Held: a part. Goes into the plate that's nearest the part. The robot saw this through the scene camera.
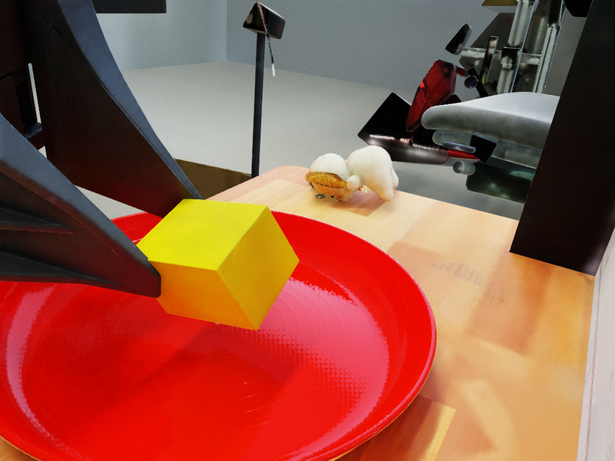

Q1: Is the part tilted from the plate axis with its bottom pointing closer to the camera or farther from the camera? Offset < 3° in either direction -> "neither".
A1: Farther
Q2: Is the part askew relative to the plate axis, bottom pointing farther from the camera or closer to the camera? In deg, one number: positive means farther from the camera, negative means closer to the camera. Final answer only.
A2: 7
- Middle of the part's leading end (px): [235, 286]
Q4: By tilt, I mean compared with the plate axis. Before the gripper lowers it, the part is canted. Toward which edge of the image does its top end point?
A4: Left
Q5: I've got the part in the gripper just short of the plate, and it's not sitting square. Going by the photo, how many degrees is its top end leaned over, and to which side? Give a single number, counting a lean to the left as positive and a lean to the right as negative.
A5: 14°
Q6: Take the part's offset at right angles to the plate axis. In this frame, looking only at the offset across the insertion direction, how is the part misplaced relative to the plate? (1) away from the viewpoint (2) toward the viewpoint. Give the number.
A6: 2
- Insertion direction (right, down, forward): [-0.07, 0.90, 0.43]
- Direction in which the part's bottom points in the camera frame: [0.15, 0.82, 0.56]
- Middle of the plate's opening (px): [216, 292]
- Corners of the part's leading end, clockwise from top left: [217, 250], [300, 260], [257, 331], [165, 313]
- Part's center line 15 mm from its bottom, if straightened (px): [235, 252]
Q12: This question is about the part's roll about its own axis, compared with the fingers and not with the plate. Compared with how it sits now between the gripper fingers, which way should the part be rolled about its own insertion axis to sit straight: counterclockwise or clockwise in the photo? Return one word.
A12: counterclockwise
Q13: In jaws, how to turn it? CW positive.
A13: -6°
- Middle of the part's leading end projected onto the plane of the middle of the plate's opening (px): [234, 308]
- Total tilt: 15°
